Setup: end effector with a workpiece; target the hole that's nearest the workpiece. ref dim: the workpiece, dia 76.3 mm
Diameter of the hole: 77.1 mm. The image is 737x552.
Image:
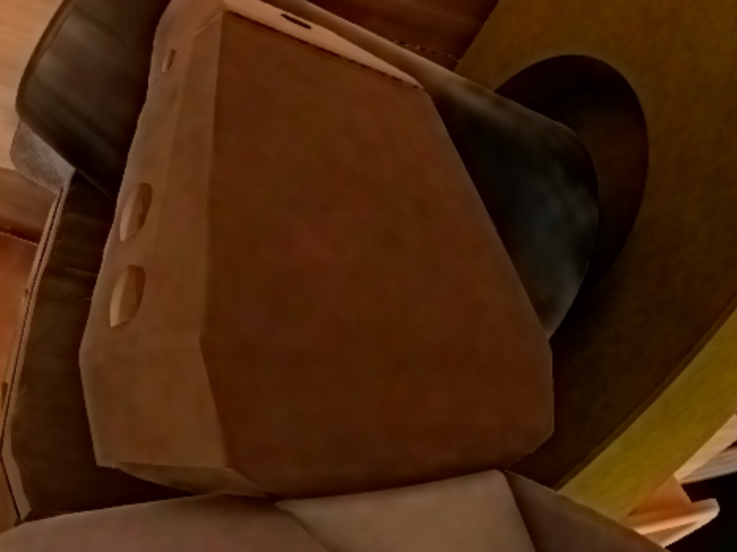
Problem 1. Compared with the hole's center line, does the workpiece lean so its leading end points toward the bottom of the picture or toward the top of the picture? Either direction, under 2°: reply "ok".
Down
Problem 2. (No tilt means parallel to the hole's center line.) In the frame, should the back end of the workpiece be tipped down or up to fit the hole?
down
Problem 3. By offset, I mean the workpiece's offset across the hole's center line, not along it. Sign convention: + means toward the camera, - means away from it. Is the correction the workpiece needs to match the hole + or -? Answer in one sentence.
The correction is -.
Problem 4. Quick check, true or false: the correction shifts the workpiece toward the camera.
False
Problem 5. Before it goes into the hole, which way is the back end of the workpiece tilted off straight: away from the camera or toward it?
The back end is tilted 7° away from the camera.
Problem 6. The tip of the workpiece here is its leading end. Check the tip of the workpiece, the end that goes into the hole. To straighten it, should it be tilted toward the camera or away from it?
Away from it
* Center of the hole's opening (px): x=521, y=189
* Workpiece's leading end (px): x=478, y=259
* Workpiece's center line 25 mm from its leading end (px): x=396, y=215
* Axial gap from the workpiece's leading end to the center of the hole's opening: 6.4 mm
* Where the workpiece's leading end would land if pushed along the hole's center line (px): x=496, y=266
